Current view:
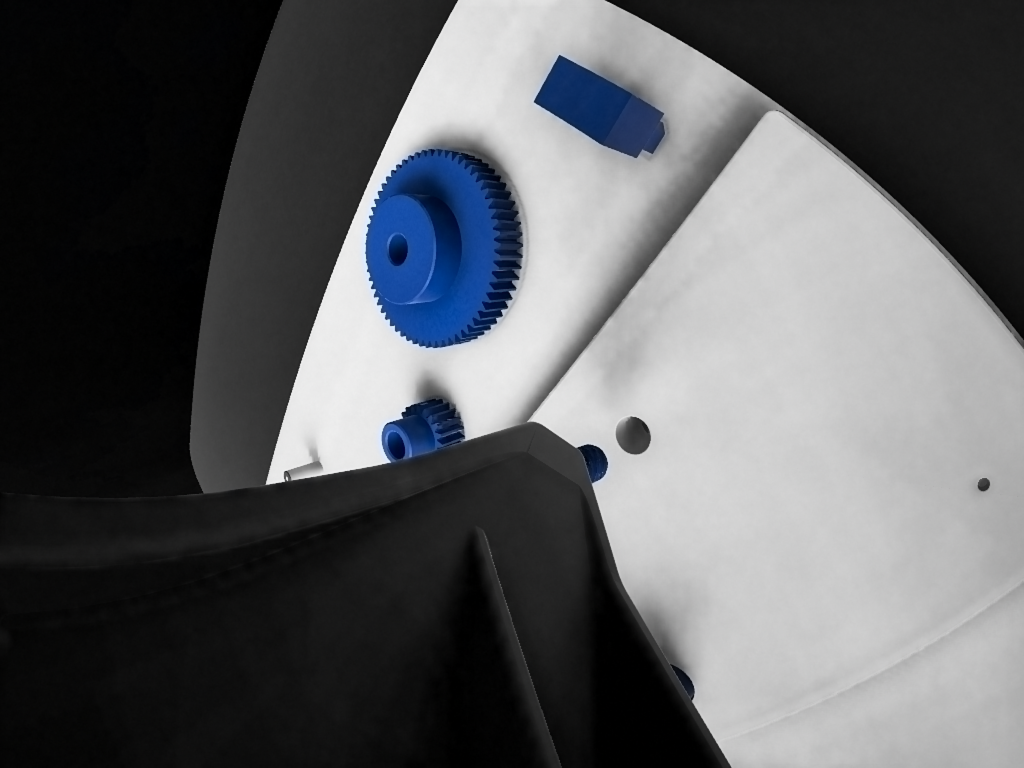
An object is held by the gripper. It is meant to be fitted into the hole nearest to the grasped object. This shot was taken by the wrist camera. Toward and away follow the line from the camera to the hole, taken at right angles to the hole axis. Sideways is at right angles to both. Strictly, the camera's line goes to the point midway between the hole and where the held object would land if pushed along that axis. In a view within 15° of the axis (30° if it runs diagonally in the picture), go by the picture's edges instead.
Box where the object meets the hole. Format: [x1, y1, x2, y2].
[560, 380, 680, 500]
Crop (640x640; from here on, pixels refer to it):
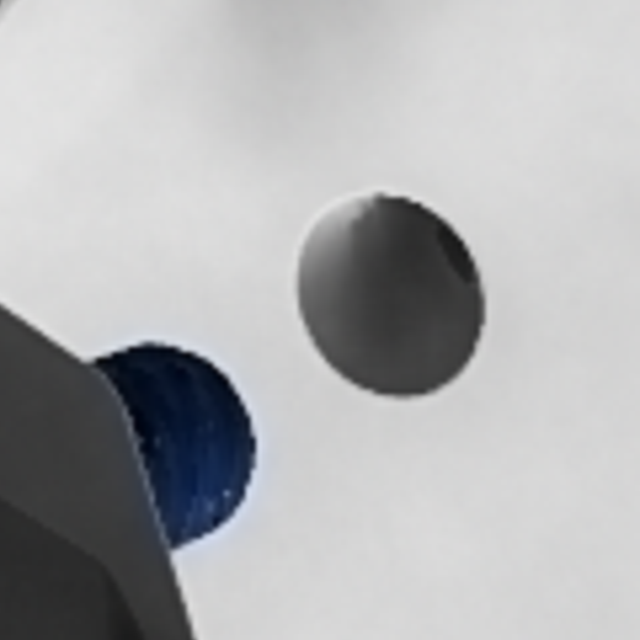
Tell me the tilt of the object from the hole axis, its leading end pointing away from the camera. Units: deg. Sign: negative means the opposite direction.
13
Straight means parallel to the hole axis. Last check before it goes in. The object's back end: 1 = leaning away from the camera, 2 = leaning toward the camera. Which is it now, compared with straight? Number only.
2
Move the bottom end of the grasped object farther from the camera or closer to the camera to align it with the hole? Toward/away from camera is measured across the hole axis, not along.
Closer
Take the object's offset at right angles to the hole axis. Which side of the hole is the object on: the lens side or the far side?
the far side
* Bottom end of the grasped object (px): (160, 443)
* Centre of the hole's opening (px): (387, 296)
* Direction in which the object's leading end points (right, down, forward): [0.51, -0.02, 0.86]
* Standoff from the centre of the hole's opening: 15 mm
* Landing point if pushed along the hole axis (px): (335, 338)
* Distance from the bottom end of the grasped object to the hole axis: 3 mm
